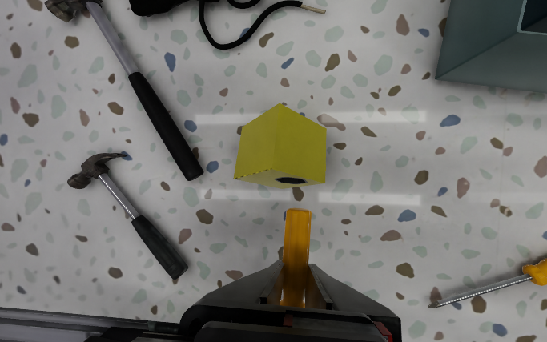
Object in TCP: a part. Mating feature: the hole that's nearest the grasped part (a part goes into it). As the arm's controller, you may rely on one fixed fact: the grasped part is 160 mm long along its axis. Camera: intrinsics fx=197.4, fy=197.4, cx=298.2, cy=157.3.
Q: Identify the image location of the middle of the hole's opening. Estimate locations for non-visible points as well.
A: [291, 180]
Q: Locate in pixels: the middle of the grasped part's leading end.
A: [299, 208]
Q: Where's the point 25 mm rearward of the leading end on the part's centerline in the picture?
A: [296, 245]
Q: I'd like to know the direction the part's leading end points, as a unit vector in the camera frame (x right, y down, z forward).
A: [0.07, -0.99, 0.14]
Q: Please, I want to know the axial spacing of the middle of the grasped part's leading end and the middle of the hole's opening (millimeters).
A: 20.3 mm
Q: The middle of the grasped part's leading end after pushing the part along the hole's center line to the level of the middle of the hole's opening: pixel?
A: [300, 180]
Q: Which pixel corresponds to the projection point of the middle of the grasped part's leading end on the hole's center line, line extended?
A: [289, 208]
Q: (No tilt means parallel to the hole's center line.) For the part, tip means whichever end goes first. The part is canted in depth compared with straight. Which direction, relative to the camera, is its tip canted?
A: Toward the camera
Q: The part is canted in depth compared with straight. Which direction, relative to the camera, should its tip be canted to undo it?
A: Away from the camera
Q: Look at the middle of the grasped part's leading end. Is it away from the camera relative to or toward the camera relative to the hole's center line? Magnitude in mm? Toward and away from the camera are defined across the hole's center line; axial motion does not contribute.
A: Can't tell exactly from this view: somewhere between 9.0 mm toward and 6.0 mm away. I'd look again from closer, or from another side.
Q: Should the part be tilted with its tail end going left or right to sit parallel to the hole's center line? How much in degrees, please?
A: right, 0.4 degrees
